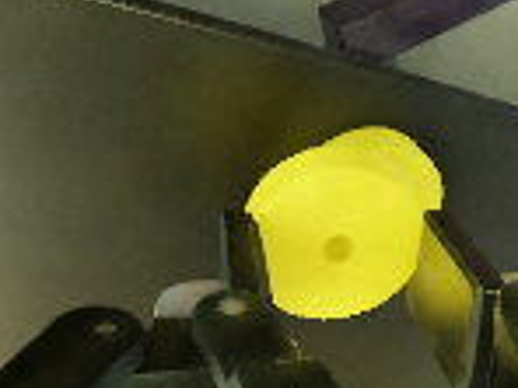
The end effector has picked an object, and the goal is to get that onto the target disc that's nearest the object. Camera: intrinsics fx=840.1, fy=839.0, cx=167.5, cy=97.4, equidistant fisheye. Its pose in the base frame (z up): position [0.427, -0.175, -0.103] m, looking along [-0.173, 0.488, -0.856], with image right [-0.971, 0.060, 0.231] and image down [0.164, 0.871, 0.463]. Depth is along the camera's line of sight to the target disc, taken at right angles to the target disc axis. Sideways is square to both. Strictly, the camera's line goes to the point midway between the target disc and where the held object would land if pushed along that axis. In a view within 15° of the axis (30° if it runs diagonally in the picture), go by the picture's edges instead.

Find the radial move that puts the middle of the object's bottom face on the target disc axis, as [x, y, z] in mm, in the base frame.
[-14.3, 8.4, 0.0]
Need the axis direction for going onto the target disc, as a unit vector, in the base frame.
[0.00, 0.00, -1.00]
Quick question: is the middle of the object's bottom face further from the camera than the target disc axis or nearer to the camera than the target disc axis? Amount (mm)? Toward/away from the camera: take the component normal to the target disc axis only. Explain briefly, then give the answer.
Leading end at (329, 220), target disc at (374, 219)
Gap along the axis ≈ 6.9 mm
Pushed straight on, it lands at (316, 201)
Its miss has a component of 47.1 px nearer to the camera
Scale that way ≈ 3.26 px/mm
Offset = 47.1 / 3.26 = 14.4 mm
=> 14.4 mm nearer
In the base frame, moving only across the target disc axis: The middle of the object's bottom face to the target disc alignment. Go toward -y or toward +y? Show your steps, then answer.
Move to the right ≈ 8.2 mm, along [-0.86, -0.50, 0.00]
Move further from the camera ≈ 14.5 mm, along [-0.50, 0.86, 0.00]
y: 8.2 × -0.5 + 14.5 × 0.86 = 8.4 mm
=> +y
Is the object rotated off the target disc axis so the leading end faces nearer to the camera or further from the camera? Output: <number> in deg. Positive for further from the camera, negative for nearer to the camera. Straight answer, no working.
11
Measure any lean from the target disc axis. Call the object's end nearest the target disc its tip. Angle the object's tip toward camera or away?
toward
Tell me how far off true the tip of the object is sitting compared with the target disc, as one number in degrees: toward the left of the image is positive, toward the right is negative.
-8°
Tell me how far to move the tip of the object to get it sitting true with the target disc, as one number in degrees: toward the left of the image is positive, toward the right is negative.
8°
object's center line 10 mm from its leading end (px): (337, 247)
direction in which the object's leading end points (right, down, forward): [-0.01, -0.41, 0.91]
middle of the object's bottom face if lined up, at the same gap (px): (387, 237)
